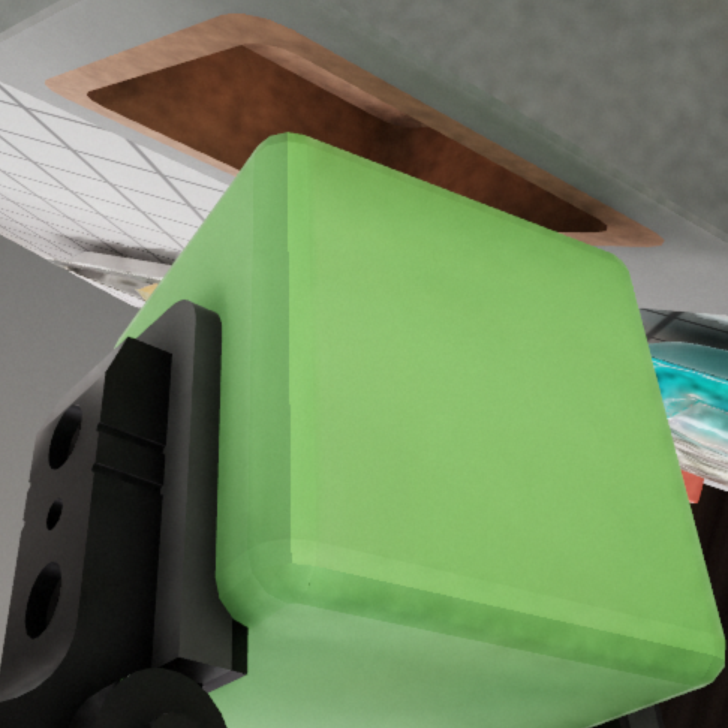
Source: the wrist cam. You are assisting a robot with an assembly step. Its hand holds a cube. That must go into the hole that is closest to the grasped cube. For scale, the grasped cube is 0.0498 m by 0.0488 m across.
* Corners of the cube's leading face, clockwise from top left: [275, 114], [628, 251], [410, 426], [113, 341]
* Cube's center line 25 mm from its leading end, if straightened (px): [295, 486]
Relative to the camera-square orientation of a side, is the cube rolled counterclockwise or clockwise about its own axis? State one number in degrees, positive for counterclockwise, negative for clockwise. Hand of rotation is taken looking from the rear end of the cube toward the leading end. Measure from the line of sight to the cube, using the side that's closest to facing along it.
-33
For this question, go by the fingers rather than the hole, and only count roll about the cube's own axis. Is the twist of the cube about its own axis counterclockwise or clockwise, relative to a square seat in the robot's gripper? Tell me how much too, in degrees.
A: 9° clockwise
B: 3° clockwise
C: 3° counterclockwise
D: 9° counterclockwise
D
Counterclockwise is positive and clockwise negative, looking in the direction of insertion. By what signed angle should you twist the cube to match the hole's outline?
-9°
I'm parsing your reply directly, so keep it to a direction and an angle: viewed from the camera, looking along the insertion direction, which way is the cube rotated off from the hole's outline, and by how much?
counterclockwise 9°
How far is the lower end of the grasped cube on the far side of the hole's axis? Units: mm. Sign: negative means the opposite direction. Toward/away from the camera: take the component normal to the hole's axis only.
-4.4
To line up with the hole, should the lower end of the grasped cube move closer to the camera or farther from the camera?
Farther
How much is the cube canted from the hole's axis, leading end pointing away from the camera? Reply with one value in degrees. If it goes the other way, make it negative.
31
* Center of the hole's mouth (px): [330, 158]
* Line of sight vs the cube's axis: 53°
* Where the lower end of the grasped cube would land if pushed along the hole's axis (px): [396, 170]
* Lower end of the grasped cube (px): [355, 299]
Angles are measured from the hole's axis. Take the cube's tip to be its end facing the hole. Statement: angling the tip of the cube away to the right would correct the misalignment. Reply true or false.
true
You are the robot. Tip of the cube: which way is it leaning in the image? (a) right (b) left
b
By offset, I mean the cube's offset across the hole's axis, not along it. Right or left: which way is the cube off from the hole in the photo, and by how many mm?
Right, 8.8 mm
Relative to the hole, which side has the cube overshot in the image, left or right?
Right
